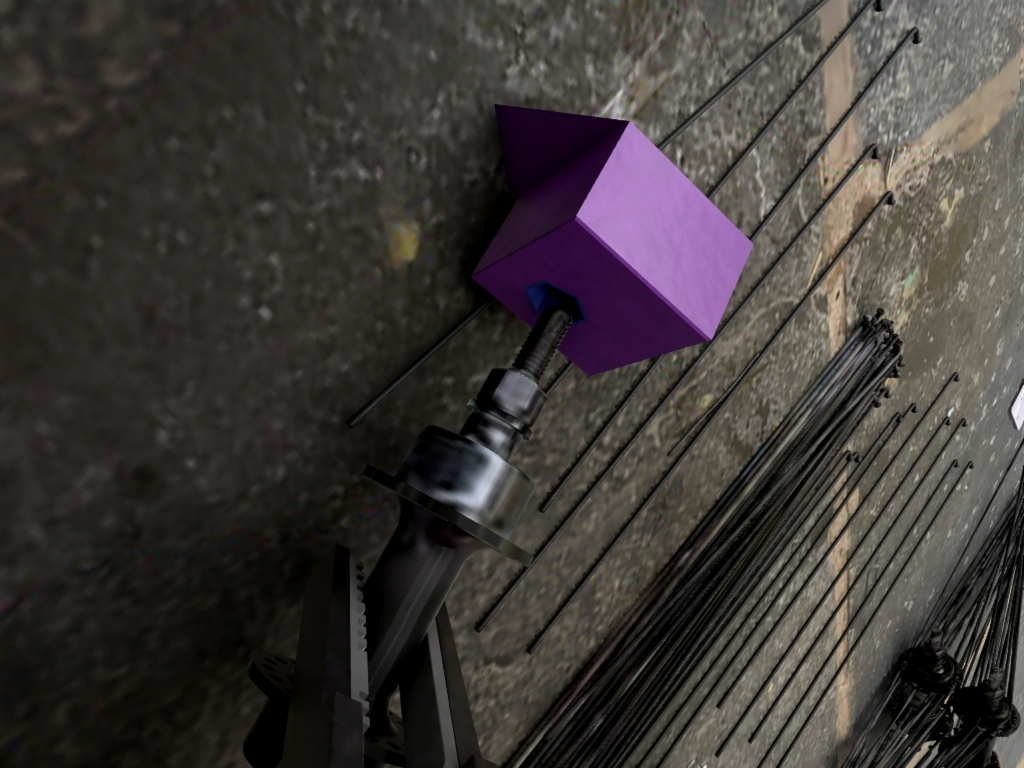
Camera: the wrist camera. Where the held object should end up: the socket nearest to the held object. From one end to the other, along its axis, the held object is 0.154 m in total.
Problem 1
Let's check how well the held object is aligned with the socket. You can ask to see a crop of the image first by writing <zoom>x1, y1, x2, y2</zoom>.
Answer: <zoom>420, 280, 660, 520</zoom>
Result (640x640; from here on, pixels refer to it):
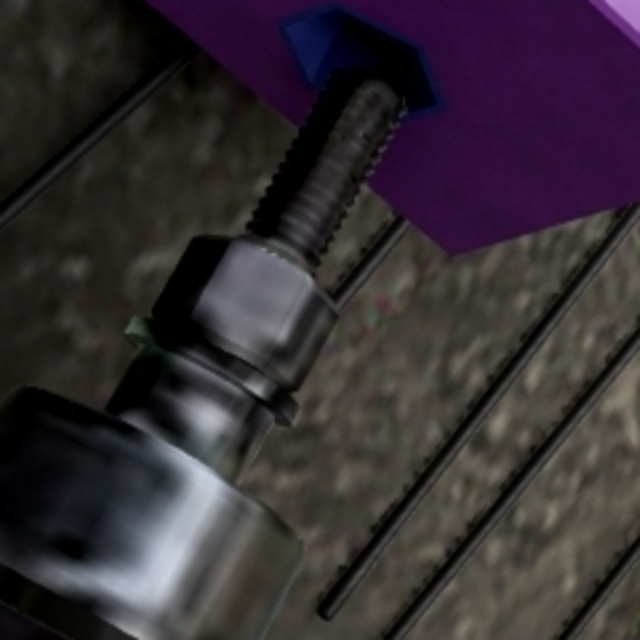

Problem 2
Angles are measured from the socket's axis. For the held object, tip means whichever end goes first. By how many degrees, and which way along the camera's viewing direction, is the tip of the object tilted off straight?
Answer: 15° toward the camera

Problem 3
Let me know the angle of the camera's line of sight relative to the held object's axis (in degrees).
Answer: 73

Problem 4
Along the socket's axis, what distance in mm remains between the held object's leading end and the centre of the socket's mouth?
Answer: 2.1 mm

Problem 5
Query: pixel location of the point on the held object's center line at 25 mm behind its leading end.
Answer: (237, 328)

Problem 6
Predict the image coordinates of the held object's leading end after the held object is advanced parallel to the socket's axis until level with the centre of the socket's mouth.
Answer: (383, 64)

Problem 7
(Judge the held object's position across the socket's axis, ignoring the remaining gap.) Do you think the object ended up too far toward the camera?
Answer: Yes

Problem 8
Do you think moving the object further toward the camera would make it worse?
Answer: Yes

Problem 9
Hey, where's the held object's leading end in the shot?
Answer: (373, 82)

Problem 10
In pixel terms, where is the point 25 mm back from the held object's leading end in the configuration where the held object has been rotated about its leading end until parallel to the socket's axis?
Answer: (249, 309)

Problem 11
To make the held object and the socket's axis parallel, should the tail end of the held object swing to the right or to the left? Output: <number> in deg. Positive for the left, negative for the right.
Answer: 0

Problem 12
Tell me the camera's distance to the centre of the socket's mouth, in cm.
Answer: 21.0 cm

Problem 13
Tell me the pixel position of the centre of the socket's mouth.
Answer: (361, 65)
